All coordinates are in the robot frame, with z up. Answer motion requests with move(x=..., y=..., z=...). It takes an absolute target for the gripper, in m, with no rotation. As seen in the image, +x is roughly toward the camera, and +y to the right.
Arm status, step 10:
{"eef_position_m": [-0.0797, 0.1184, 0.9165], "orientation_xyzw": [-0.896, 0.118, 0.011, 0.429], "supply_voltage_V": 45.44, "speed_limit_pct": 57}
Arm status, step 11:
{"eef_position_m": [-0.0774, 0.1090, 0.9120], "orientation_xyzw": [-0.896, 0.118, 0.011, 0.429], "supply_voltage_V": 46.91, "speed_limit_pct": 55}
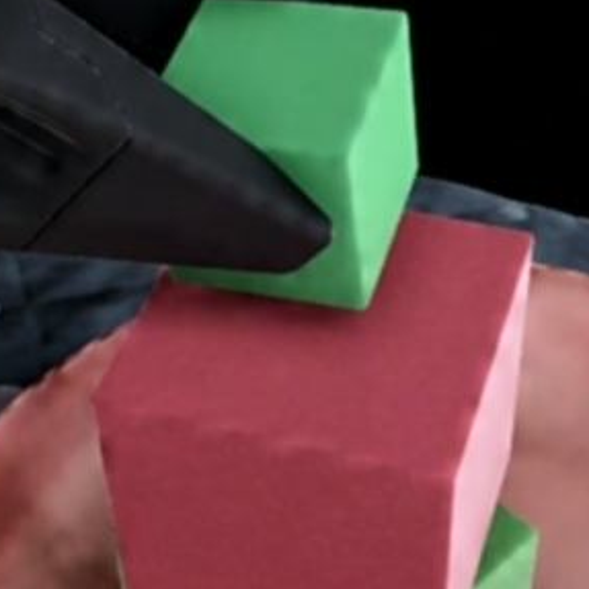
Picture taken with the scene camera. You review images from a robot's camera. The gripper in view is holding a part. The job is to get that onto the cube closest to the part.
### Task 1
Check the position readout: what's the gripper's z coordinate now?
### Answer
0.9120 m
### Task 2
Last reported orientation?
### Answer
[-0.896, 0.118, 0.011, 0.429]
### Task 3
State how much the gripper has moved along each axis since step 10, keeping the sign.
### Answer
[0.0023, -0.0094, -0.0045]
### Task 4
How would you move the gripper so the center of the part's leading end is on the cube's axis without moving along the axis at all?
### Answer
move(x=-0.0645, y=0.1116, z=0.9120)
